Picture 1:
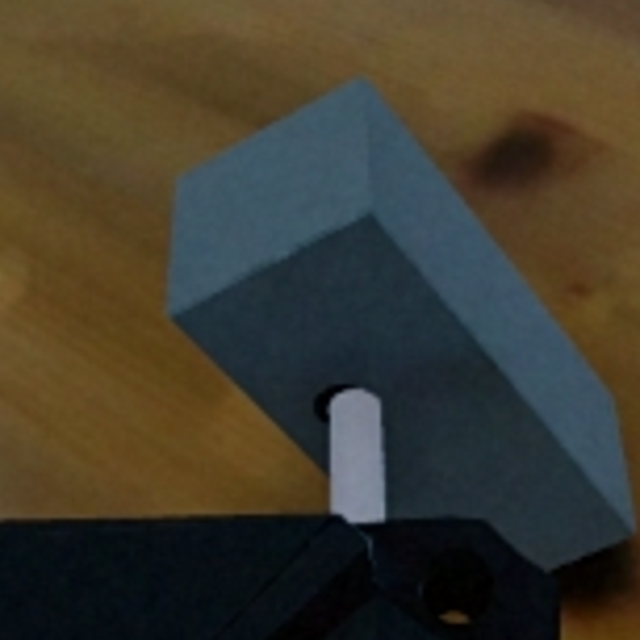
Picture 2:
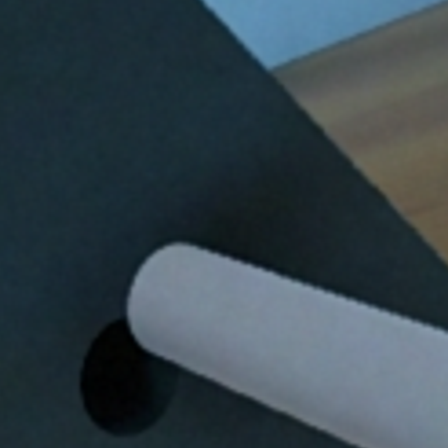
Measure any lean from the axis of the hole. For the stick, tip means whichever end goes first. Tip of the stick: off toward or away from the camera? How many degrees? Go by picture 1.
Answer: Toward, 7°
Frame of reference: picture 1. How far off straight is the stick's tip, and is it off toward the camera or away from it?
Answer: 7°, toward the camera
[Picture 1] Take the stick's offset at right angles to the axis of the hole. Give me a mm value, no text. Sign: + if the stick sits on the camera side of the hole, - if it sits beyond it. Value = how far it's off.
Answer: 6
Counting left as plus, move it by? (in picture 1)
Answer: 2 mm
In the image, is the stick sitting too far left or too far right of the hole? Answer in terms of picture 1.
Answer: Right
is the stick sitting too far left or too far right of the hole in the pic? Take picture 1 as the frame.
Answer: too far right
